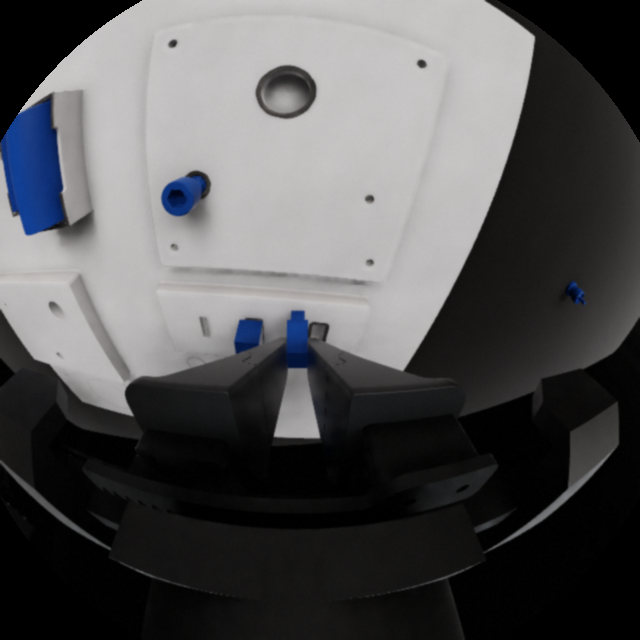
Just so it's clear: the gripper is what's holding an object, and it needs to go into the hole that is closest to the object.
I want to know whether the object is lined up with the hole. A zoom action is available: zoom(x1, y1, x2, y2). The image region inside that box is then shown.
zoom(230, 260, 380, 410)
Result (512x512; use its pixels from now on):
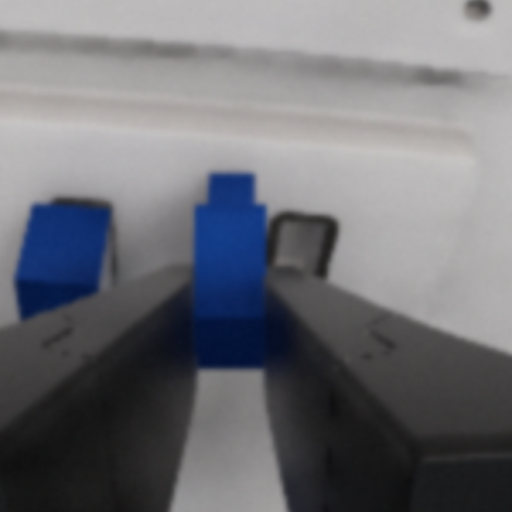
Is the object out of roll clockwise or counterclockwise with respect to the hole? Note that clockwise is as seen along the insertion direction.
counterclockwise
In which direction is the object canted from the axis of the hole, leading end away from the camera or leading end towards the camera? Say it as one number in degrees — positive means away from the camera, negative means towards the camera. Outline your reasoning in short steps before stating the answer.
If it were straight, the object would be seen about 44° from end-on
It's seen about 37° from end-on
Its tail end leans 44 - 37 = 7° towards the camera, so its leading end points away from the camera
So: 7
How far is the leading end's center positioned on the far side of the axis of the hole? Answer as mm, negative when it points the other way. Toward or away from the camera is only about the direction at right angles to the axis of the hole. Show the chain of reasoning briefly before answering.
Leading end at (232, 221), hole at (296, 263)
Gap along the axis ≈ 2.6 mm
Pushed straight in, it lands at (232, 210)
Its miss has a component of 55.0 px towards the camera
Scale that way ≈ 4.35 px/mm
Offset = 55.0 / 4.35 = 12.6 mm
So: -12.6
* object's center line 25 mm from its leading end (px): (230, 336)
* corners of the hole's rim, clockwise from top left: (282, 220), (328, 223), (309, 302), (267, 300)
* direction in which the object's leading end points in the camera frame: [-0.05, -0.59, 0.81]
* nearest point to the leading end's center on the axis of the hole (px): (297, 275)
